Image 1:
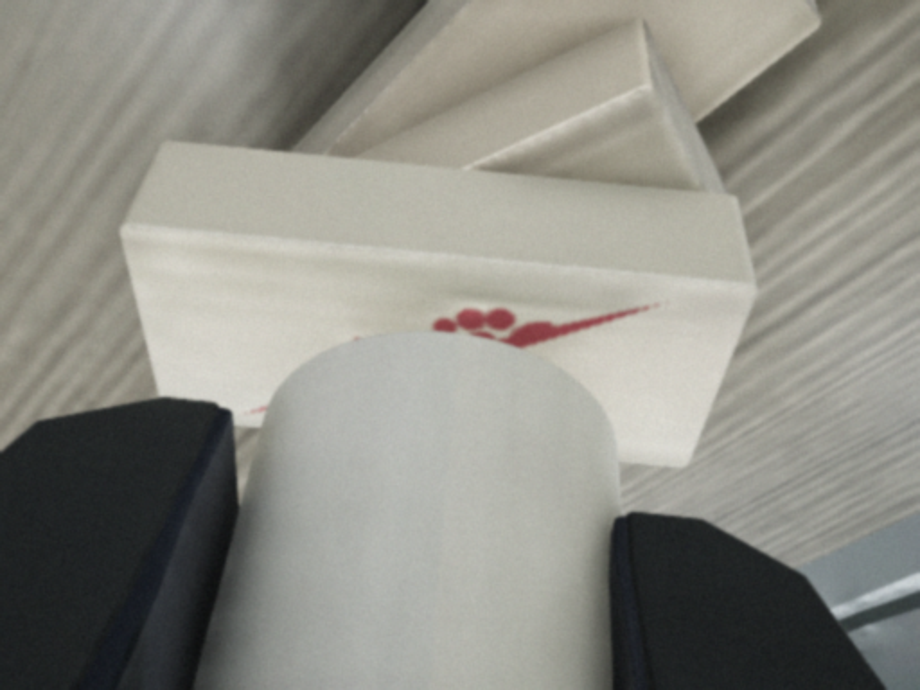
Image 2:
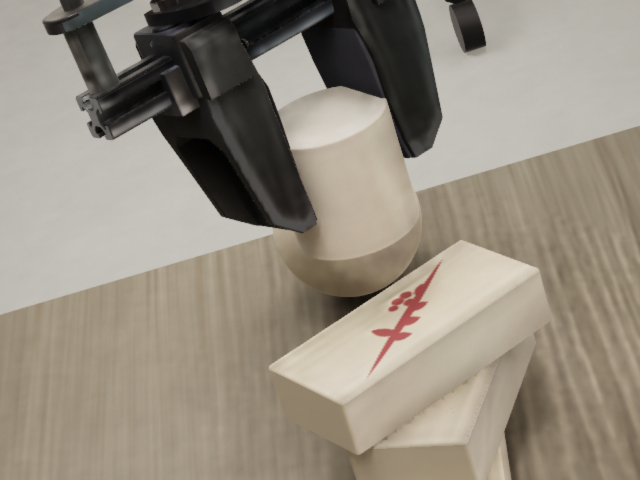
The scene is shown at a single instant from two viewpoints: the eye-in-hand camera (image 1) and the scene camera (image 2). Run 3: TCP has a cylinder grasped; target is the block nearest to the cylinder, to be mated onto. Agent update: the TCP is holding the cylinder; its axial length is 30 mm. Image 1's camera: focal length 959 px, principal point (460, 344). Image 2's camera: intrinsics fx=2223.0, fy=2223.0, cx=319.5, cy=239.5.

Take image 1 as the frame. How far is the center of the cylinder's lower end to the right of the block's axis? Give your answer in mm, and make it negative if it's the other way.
1.6
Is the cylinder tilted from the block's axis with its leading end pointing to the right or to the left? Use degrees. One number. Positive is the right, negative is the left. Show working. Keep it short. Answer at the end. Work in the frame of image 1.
Leading end at (439, 454)
10 mm back along its center line: (428, 559)
If it were straight, that would be at (428, 560)
The difference has a component of 0.1 px to the right
At about 13.29 px/mm, that's 0.1 / 13.29 = 0.0 mm
Its back end leans asin(0.0 / 10) = 0° that way
=> 0
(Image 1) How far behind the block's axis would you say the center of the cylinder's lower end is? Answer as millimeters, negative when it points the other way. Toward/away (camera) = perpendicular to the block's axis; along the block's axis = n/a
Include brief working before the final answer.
Image 1: leading end at (439, 454), block at (431, 361)
Image 2: leading end at (358, 227), block at (404, 316)
Let g be the gap along the axis, d the offset away from image 1's camera, and s the offset to the right in image 1
s ≈ 1.6 mm
In image 1 it looks 7.5 mm out along the axis: 0.73 g + 0.68 d - 0.01 s = 7.5
In image 2 it looks 22.8 mm out along the axis: 0.86 g - 0.44 d + 0.25 s = 22.8
Solving: g = 20.5 mm, d = -10.9 mm
=> -10.9
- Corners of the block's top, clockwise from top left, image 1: (114, 226), (762, 288), (688, 471), (162, 421)
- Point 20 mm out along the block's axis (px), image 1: (412, 522)
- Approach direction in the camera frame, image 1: [0.07, -0.72, 0.69]
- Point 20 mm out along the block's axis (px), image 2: (382, 244)
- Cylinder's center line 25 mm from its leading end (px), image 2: (329, 134)
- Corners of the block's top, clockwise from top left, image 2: (265, 366), (460, 238), (541, 267), (341, 403)
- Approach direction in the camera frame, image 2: [0.27, 0.84, 0.47]
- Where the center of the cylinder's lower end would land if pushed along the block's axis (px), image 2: (381, 300)
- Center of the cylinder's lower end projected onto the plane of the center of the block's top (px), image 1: (456, 287)
